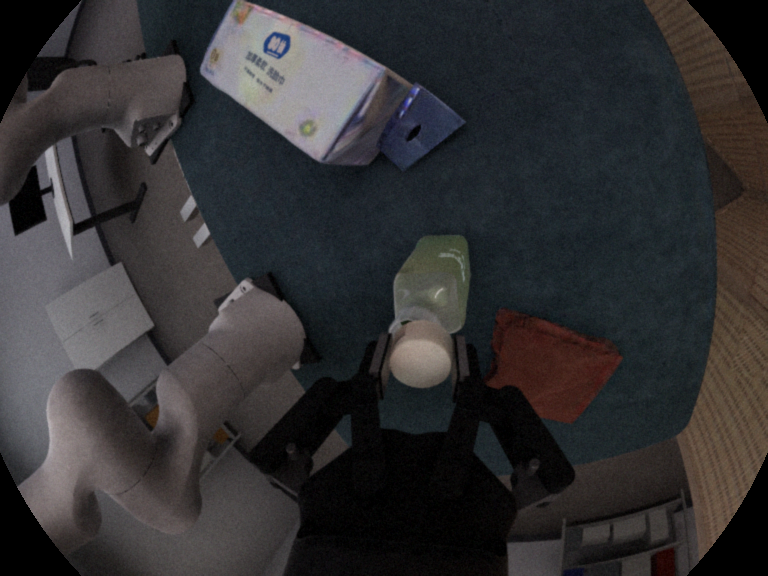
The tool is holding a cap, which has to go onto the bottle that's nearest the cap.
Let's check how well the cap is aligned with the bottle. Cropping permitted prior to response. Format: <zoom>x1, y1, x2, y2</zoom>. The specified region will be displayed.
<zoom>350, 290, 490, 430</zoom>
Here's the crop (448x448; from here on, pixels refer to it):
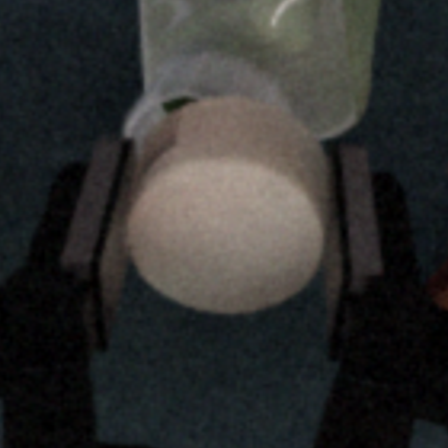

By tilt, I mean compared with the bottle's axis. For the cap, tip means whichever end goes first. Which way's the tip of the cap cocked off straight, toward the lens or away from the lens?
Away

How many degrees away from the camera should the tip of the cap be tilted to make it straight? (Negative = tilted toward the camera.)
-6.1°

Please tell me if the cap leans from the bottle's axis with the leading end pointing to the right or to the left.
left

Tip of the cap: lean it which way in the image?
Right

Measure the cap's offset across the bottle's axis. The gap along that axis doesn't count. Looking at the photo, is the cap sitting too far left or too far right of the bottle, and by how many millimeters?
Too far right, 8 mm
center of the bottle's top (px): [198, 159]
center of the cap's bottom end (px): [232, 179]
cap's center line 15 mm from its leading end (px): [226, 226]
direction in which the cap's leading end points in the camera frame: [0.18, -0.41, 0.89]
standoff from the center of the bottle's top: 4 mm
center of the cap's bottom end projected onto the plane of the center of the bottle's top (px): [236, 167]
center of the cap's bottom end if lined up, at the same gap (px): [193, 170]
